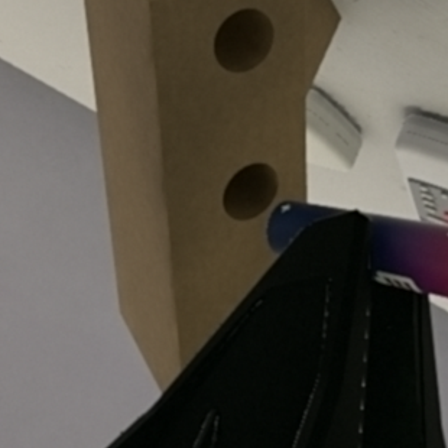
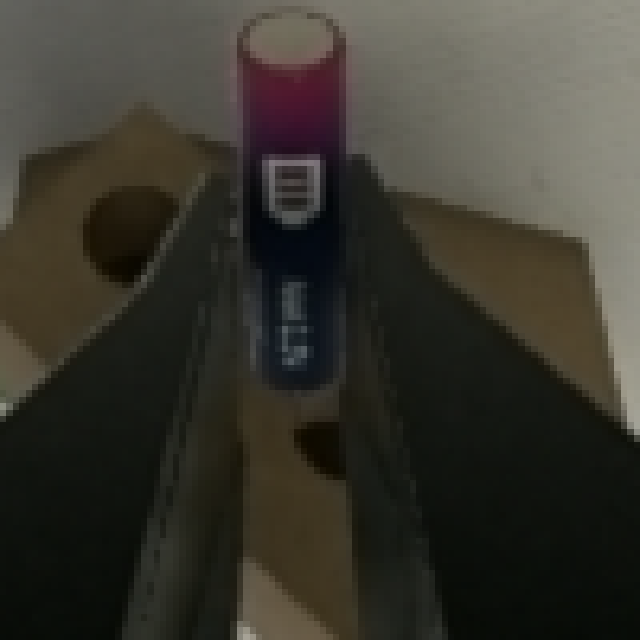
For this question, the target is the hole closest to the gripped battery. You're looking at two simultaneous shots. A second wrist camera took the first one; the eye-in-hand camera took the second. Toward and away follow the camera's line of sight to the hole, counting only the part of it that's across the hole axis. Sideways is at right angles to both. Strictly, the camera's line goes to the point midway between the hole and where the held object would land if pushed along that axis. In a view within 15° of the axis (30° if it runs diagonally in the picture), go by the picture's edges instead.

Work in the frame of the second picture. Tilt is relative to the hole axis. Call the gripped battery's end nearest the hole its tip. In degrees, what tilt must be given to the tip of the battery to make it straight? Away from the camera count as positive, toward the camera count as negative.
+21°
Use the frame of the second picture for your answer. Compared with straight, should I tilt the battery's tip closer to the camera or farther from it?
Farther from the camera.
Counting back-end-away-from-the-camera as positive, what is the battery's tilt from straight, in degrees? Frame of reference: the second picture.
21 degrees
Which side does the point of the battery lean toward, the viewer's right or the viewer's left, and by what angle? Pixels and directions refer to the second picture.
The viewer's right, 14°
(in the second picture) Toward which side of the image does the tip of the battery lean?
Right
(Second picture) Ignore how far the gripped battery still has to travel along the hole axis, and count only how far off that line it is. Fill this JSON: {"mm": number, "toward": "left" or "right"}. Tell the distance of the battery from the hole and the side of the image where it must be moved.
{"mm": 7.6, "toward": "right"}
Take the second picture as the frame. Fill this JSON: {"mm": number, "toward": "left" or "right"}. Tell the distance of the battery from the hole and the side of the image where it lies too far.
{"mm": 7.6, "toward": "left"}
